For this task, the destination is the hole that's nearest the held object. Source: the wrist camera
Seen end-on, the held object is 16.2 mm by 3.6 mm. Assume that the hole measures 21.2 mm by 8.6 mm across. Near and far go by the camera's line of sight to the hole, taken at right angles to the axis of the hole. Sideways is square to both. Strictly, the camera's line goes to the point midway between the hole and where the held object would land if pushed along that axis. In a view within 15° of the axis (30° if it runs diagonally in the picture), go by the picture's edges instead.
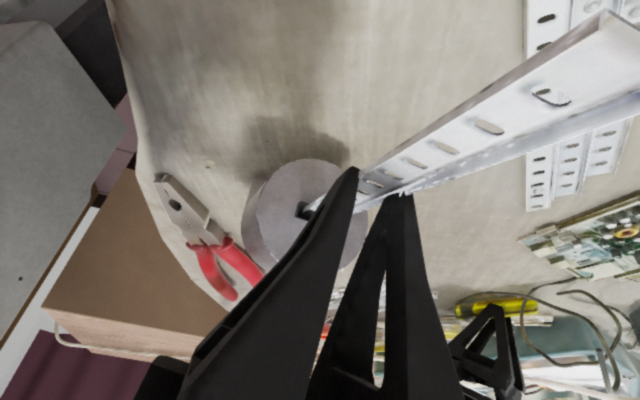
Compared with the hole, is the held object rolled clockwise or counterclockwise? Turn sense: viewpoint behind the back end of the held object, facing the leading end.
Clockwise
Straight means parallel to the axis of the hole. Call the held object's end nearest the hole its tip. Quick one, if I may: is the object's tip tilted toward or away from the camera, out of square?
Away
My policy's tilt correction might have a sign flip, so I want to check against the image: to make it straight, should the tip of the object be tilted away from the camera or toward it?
The tip should be tilted toward the camera.
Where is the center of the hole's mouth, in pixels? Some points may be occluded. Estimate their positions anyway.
[316, 215]
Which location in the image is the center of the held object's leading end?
[316, 214]
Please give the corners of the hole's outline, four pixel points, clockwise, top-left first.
[300, 202], [334, 214], [331, 228], [296, 216]
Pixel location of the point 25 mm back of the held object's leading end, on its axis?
[329, 208]
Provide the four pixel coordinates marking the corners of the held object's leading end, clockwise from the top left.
[304, 206], [330, 217], [328, 222], [302, 212]
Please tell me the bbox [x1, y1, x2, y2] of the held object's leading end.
[302, 206, 330, 222]
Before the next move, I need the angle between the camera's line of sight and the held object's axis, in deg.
16
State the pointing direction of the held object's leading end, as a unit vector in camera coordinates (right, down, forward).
[-0.26, 0.16, 0.95]
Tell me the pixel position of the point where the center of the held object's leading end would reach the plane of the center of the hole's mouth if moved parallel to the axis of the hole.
[316, 215]
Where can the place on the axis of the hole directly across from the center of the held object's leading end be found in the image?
[316, 215]
